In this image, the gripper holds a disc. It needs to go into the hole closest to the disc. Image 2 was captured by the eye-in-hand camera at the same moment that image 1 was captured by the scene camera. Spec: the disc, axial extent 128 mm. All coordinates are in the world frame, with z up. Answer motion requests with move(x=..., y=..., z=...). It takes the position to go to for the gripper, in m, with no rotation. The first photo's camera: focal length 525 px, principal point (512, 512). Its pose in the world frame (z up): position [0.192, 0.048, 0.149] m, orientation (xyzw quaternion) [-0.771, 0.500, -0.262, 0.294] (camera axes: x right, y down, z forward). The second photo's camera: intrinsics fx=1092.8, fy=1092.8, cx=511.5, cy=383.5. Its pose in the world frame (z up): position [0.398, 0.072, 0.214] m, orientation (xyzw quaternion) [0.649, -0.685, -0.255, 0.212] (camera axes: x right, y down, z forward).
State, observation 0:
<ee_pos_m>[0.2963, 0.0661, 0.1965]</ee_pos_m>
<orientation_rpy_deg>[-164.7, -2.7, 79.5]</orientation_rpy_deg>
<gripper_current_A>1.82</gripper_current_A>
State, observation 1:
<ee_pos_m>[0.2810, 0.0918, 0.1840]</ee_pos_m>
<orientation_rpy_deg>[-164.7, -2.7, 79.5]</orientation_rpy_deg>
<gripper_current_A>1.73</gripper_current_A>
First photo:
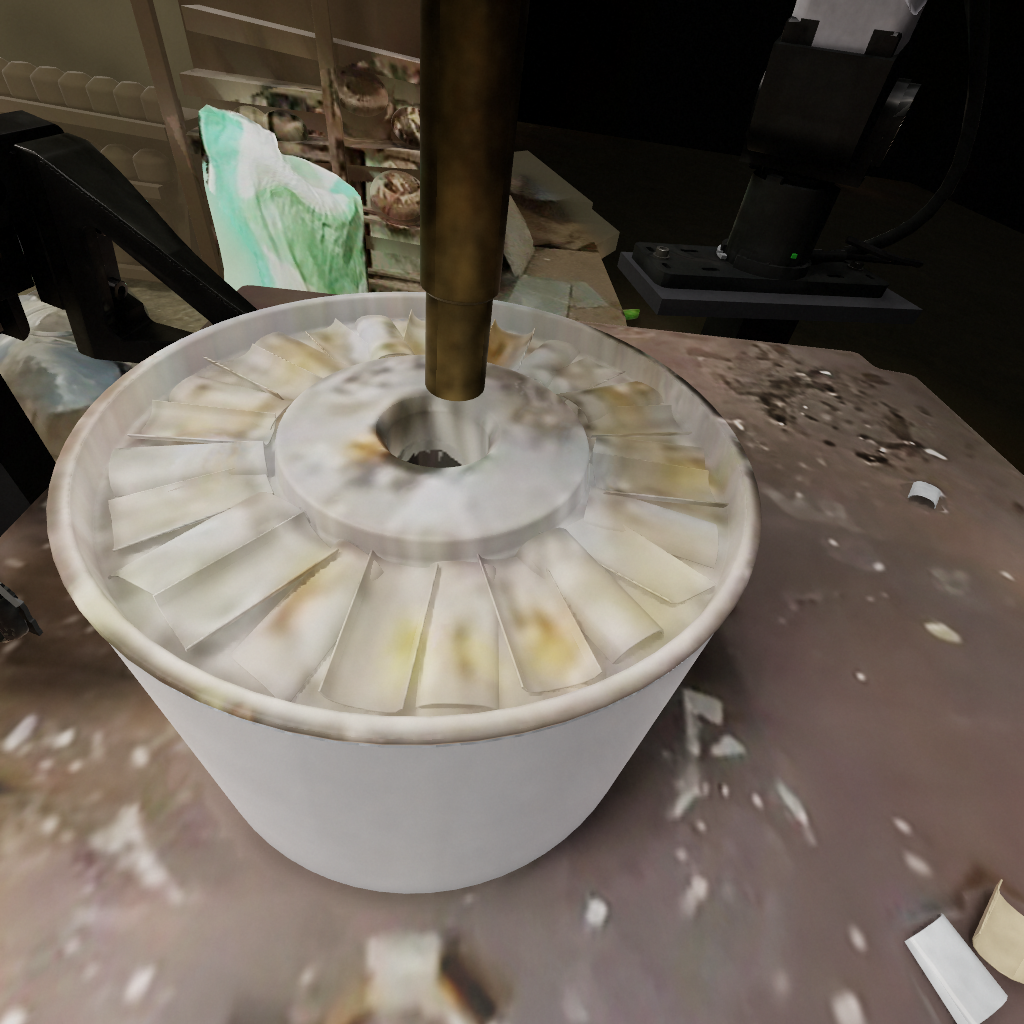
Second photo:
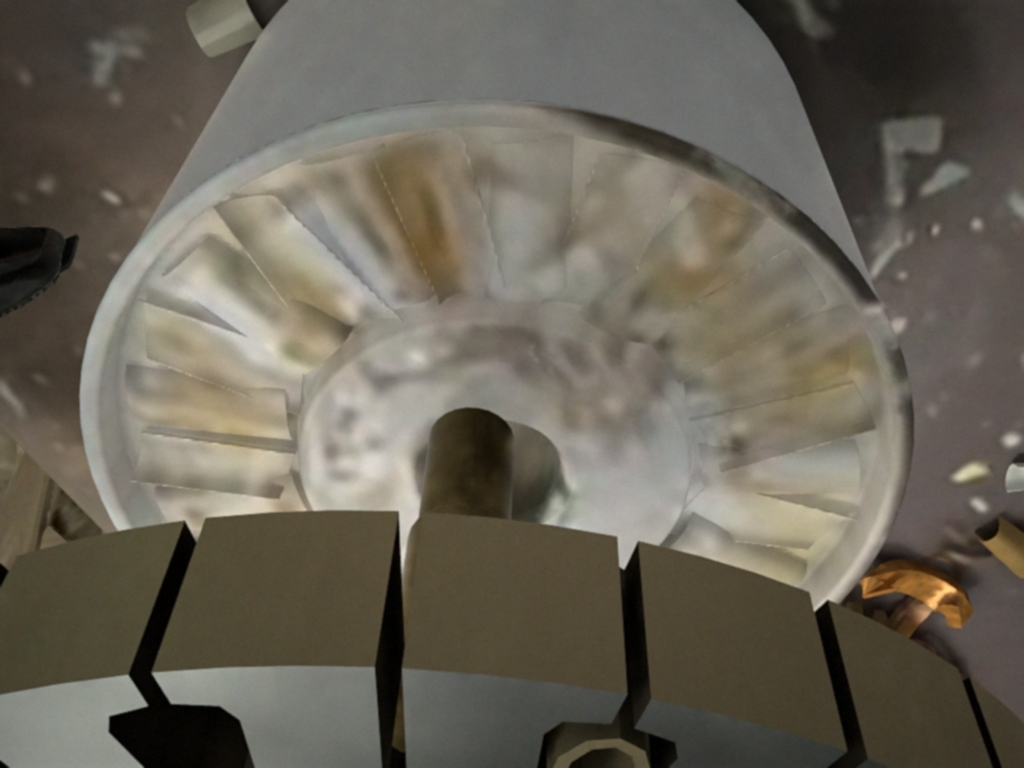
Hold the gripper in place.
move(x=0.2810, y=0.0918, z=0.1840)

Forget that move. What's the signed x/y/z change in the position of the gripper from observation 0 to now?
[-0.0153, 0.0257, -0.0125]
